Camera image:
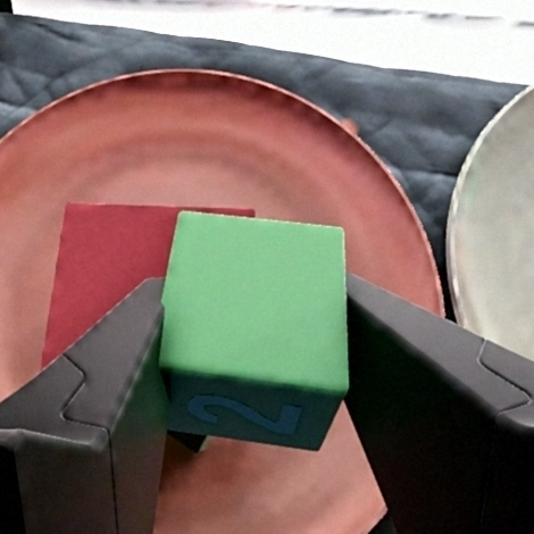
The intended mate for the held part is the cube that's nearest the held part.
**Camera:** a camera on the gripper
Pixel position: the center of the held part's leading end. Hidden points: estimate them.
[245, 364]

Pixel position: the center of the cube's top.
[150, 301]

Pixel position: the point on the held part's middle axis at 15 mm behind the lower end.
[249, 329]

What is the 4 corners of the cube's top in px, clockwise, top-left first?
[64, 201], [256, 207], [252, 420], [32, 405]

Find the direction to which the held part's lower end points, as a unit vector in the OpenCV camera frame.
[0.03, 0.66, 0.75]

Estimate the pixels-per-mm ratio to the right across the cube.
4.1

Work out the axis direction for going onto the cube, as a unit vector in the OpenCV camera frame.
[0.08, 0.40, 0.91]

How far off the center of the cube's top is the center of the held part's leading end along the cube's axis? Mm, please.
Unclear from nearly end-on: about 7 to 23 mm. A side view would help.

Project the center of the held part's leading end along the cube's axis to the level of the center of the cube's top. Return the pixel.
[244, 374]

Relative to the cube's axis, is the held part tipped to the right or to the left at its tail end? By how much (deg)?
3° right

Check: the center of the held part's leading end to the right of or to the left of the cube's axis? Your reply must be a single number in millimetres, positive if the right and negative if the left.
22.1

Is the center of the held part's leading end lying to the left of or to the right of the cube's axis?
right

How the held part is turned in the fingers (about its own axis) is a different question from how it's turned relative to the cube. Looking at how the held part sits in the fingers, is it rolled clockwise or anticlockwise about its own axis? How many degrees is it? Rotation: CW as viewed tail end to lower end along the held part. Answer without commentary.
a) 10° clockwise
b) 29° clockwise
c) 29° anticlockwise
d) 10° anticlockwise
a

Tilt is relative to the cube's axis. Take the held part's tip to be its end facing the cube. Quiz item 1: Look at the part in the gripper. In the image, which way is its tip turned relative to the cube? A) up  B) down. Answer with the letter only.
B

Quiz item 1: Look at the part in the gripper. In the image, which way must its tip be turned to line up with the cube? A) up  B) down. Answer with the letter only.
A

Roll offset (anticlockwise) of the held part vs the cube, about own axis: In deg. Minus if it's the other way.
-4

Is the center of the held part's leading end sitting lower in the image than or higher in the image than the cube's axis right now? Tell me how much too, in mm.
16.9 mm lower

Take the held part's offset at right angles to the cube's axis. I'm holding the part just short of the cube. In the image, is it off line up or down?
down
